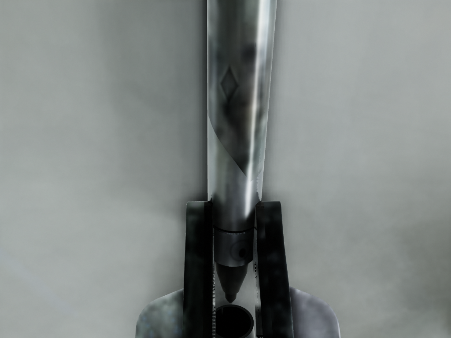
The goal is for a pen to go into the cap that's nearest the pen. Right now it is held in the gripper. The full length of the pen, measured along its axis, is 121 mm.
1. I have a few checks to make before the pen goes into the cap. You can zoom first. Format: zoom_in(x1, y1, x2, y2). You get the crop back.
zoom_in(170, 208, 300, 338)
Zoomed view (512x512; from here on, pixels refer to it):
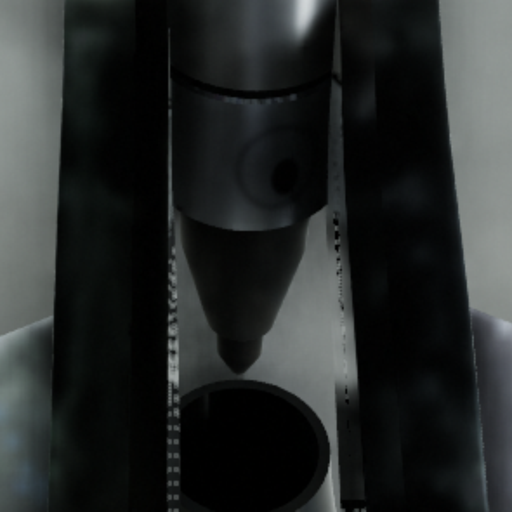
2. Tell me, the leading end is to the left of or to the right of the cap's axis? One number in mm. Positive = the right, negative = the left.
-0.3
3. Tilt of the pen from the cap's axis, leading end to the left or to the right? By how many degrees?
1° left
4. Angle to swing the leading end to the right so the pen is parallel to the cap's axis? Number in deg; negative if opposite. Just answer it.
1
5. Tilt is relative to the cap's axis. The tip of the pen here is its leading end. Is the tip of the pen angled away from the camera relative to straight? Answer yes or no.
yes
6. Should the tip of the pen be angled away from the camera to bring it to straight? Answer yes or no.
no
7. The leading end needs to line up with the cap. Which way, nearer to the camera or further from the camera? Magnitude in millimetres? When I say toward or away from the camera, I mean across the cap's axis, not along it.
2.5 mm nearer
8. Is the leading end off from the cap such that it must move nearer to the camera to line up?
Yes
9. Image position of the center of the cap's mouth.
(240, 449)
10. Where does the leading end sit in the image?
(238, 369)
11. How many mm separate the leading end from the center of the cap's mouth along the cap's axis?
7.0 mm
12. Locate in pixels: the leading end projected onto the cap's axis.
(241, 392)
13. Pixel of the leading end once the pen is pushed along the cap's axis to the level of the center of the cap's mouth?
(238, 425)
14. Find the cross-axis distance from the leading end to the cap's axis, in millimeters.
2.6
